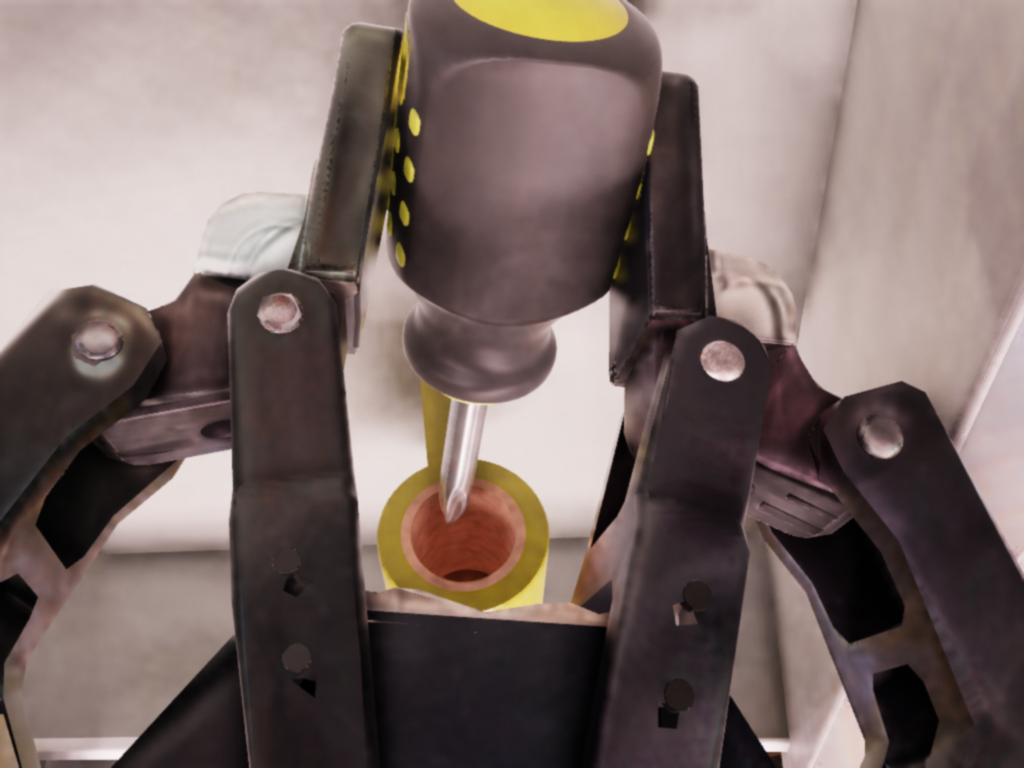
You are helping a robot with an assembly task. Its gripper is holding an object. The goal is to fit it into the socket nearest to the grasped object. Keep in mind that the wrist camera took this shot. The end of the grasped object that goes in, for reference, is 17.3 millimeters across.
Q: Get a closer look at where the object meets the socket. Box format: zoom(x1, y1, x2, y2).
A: zoom(270, 210, 680, 620)
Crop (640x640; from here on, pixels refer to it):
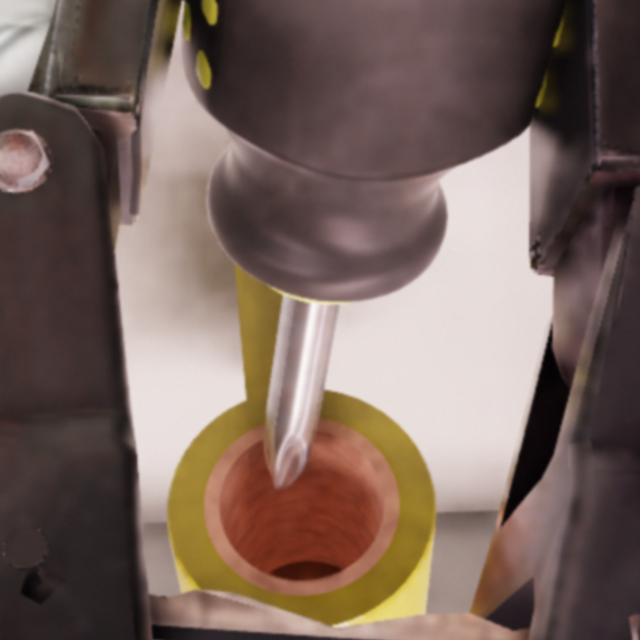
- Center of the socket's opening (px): (301, 503)
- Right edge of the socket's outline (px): (384, 497)
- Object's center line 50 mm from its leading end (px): (336, 163)
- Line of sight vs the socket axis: 26°
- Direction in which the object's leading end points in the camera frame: [-0.15, 0.72, 0.67]
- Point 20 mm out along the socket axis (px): (297, 422)
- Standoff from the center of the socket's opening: 0.5 mm
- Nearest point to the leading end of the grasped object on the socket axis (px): (301, 501)
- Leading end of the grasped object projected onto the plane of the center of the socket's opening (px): (280, 487)
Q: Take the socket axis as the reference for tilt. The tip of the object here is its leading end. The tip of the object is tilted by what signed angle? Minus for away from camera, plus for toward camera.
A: +12°
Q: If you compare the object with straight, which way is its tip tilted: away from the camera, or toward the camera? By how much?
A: Toward the camera, 12 degrees
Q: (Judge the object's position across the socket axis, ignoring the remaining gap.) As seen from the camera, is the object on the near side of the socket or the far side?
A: far
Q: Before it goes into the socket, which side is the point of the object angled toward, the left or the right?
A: It's angled toward the left.
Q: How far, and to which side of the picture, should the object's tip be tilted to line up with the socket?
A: 9° to the right
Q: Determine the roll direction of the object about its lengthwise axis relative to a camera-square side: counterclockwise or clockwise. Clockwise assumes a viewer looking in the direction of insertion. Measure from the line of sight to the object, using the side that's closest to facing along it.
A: Counterclockwise
